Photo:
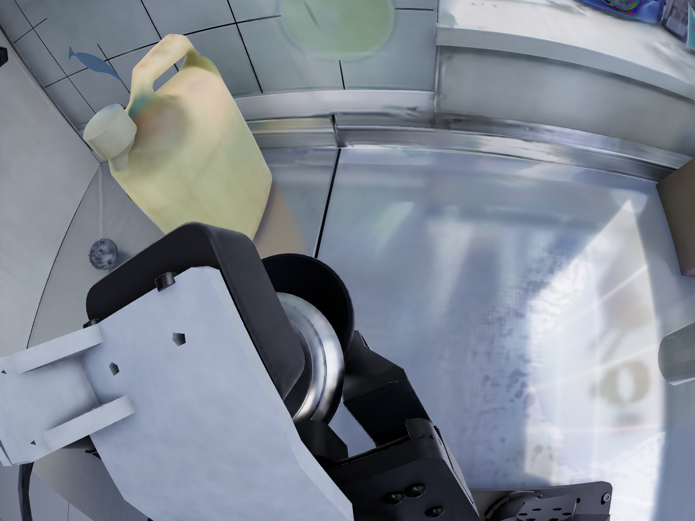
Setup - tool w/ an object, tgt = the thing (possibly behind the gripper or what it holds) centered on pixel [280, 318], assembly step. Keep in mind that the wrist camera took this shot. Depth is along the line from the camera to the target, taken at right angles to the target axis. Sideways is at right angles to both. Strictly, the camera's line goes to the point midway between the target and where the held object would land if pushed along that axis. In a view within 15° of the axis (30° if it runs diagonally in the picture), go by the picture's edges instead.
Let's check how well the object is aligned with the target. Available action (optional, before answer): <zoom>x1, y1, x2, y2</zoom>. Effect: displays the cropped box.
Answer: <zoom>80, 101, 500, 521</zoom>
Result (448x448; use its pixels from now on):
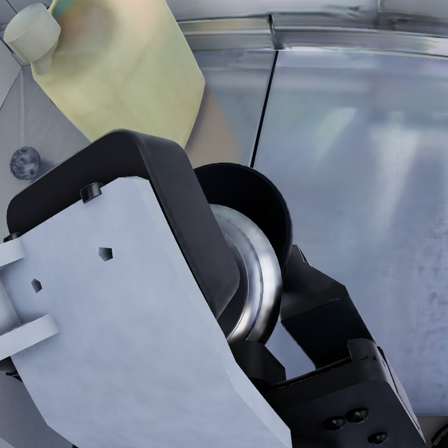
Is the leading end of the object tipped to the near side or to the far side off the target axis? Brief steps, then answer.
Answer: Leading end at (197, 289)
10 mm back along its center line: (183, 286)
If it were straight, that would be at (187, 285)
The difference has a component of 2.7 px to the far side
At about 2.77 px/mm, that's 2.7 / 2.77 = 1.0 mm
Its back end leans asin(1.0 / 10) = 6° that way, so its leading end points to the near side
So: Near side
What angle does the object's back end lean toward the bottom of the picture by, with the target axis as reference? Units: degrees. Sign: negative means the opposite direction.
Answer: +7
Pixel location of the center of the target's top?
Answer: (213, 231)
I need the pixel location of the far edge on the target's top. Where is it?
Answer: (157, 198)
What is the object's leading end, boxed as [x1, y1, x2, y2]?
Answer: [129, 205, 283, 376]
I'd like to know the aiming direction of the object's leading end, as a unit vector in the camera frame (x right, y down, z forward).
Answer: [0.28, 0.37, 0.89]
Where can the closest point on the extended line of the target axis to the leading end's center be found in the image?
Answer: (206, 225)
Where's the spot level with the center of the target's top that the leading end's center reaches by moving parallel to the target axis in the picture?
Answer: (205, 292)
